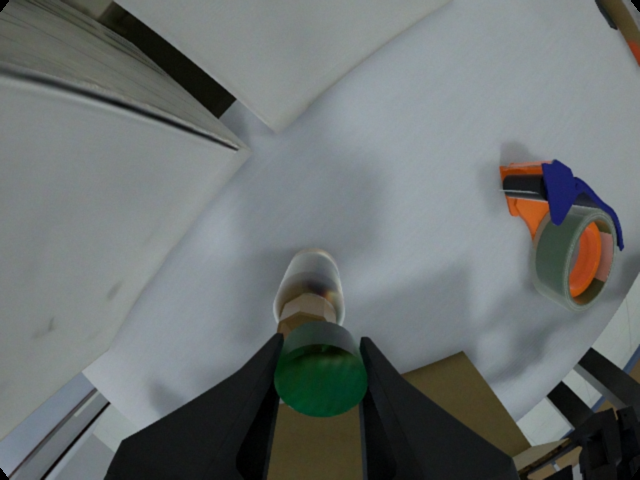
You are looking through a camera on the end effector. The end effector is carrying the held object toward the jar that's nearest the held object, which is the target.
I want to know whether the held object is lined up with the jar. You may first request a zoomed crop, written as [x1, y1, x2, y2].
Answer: [220, 250, 400, 430]
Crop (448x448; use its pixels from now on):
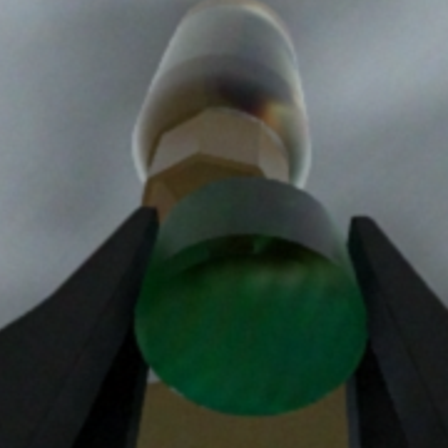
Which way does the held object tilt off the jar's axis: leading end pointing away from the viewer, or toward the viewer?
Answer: away
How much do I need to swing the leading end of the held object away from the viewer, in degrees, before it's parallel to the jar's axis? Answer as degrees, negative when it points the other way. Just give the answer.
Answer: -7
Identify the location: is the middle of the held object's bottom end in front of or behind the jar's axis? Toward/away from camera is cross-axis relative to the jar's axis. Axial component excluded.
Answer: behind
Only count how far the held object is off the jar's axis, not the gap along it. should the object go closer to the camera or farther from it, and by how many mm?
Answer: closer to the camera, 3 mm
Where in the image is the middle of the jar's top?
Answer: (212, 222)
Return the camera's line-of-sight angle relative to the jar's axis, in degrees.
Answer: 32
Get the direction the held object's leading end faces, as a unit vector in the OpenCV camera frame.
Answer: [0.02, -0.06, 1.00]
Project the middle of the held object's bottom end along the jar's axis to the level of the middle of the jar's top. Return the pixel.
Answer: (252, 241)
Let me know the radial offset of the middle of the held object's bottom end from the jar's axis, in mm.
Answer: 8
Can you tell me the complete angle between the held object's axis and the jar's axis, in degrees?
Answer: 7
